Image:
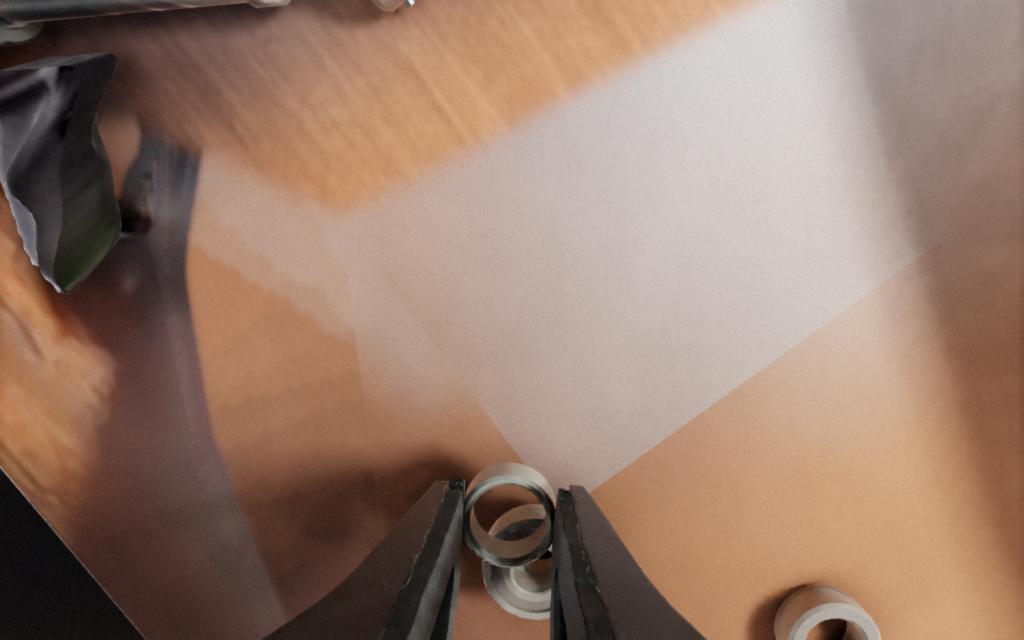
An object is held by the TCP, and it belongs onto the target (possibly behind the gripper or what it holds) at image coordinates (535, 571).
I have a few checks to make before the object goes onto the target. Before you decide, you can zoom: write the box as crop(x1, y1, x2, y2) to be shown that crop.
crop(340, 280, 700, 640)
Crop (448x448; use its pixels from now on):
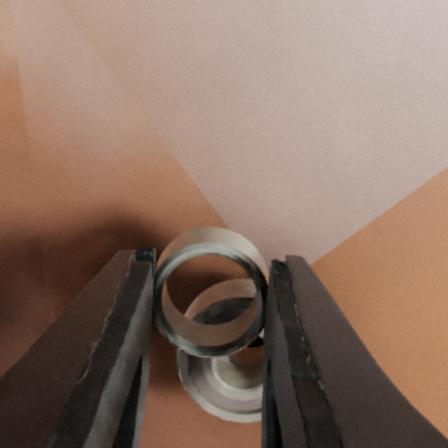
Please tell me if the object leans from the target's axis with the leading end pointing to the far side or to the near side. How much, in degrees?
0.2° to the far side
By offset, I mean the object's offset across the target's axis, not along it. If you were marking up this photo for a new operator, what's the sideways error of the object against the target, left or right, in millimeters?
Left, 5 mm
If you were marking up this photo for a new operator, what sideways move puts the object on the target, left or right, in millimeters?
Right, 5 mm
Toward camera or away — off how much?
15 mm toward the camera.
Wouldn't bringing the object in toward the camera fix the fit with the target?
No
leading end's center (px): x=211, y=280
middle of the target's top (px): x=243, y=362
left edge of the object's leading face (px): x=154, y=279
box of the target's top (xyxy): [176, 299, 310, 424]
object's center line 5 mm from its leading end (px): x=210, y=296
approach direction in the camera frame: [0.02, -0.12, 0.99]
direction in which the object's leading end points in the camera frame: [0.04, -0.12, 0.99]
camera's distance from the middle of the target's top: 11.5 cm
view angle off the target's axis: 32.6°
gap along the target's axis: 2 mm
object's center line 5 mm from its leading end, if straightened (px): x=210, y=296
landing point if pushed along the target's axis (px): x=211, y=274
